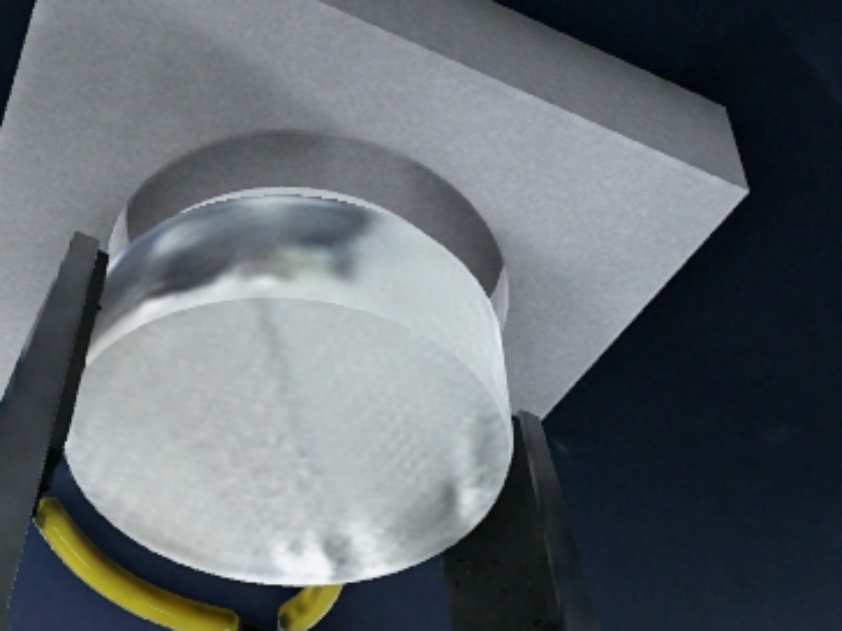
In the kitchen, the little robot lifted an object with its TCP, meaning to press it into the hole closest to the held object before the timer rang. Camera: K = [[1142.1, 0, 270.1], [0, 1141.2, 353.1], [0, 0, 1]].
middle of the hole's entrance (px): (303, 299)
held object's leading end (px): (291, 329)
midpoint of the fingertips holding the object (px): (287, 384)
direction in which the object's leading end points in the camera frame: [0.07, -0.71, 0.70]
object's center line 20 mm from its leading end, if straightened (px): (278, 413)
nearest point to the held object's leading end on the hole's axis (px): (299, 330)
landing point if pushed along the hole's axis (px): (297, 298)

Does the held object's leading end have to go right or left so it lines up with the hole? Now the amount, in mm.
right, 1.2 mm

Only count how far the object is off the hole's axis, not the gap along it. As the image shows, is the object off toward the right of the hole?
No
